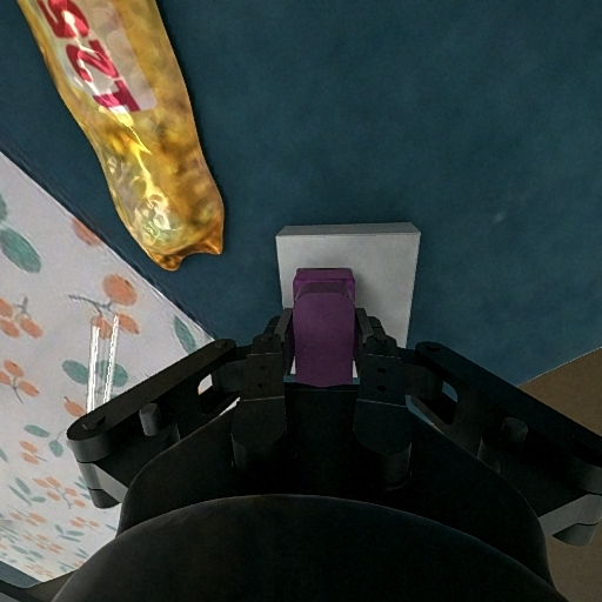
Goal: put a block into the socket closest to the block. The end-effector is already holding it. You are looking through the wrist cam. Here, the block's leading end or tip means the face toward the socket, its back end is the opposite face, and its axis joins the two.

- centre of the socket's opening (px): [325, 316]
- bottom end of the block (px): [324, 320]
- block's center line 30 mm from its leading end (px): [323, 345]
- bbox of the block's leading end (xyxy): [296, 269, 352, 366]
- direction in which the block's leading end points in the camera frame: [0.08, -0.33, 0.94]
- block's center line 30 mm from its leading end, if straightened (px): [319, 351]
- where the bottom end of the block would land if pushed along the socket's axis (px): [324, 316]
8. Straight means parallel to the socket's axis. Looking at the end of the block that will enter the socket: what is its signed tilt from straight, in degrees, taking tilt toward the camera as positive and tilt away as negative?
-8°
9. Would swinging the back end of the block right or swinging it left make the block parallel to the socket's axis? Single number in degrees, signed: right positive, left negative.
-4
